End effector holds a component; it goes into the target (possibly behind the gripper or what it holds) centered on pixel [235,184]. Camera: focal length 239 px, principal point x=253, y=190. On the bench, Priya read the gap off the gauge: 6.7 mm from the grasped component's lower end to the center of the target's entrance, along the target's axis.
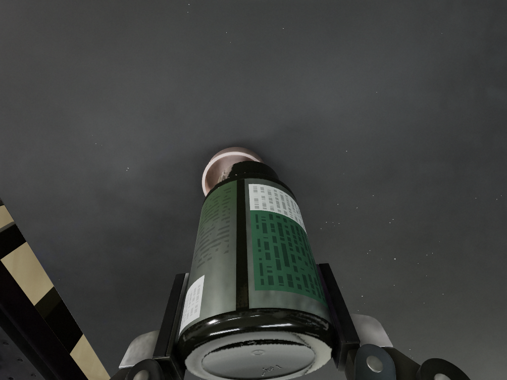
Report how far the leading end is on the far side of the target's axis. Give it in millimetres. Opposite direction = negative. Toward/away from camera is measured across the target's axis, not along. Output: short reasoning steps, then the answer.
Leading end at x=248, y=187, target at x=235, y=184
Gap along the axis ≈ 6.7 mm
Pushed straight in, it lands at x=248, y=184
Its miss has a component of 1.4 px to the near side
Scale that way ≈ 1.18 px/mm
Offset = 1.4 / 1.18 = 1.2 mm
So: -1.2
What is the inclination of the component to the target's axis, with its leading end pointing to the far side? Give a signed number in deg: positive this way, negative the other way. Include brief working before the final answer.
If it were straight, the component would be seen about 23° from end-on
It's seen about 37° from end-on
Its back end leans 37 - 23 = 14° to the far side, so its leading end points to the near side
So: -14
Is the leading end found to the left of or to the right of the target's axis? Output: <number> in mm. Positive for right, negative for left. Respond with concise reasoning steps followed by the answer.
Leading end at x=248, y=187, target at x=235, y=184
Gap along the axis ≈ 6.7 mm
Pushed straight in, it lands at x=248, y=184
Its miss has a component of 12.7 px right
Scale that way ≈ 1.27 px/mm
Offset = 12.7 / 1.27 = 10.0 mm
So: 10.0
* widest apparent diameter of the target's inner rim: 62 px
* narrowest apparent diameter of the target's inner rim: 57 px
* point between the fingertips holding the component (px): x=254, y=274
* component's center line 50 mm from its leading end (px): x=251, y=238
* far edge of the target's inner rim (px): x=234, y=212
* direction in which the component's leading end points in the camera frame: [-0.05, -0.61, 0.79]
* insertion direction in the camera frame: [-0.02, -0.39, 0.92]
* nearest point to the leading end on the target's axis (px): x=235, y=188
